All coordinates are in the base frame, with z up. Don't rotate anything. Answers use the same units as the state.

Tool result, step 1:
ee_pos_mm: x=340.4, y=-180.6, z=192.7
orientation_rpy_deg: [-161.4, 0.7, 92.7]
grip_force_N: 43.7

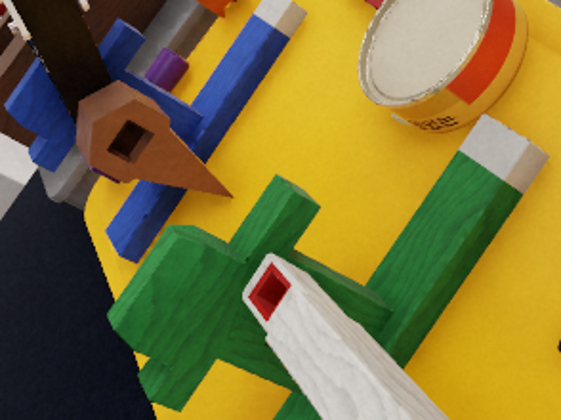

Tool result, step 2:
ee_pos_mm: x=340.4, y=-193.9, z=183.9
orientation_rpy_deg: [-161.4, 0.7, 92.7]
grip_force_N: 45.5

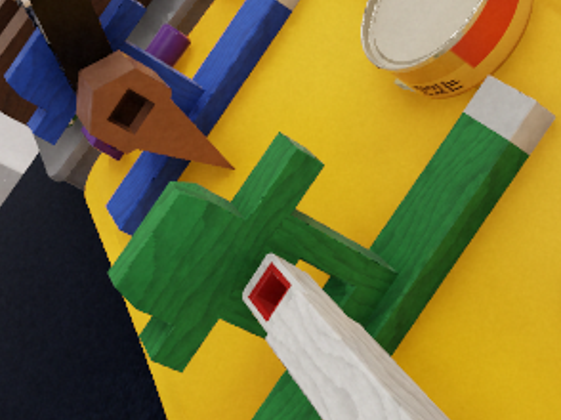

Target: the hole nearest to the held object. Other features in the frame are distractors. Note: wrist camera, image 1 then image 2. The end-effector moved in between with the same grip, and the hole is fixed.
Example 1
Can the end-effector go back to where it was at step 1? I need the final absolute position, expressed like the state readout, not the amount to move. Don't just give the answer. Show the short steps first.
Now at x=340.4, y=-193.9, z=183.9
Move by x=0.0, y=13.3, z=8.8
x: 340.4 + 0.0 = 340.4
y: -193.9 + 13.3 = -180.6
z: 183.9 + 8.8 = 192.7
So: x=340.4, y=-180.6, z=192.7

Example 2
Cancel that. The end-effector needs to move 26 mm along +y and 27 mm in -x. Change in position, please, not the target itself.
x=-27.0, y=26.0, z=0.0
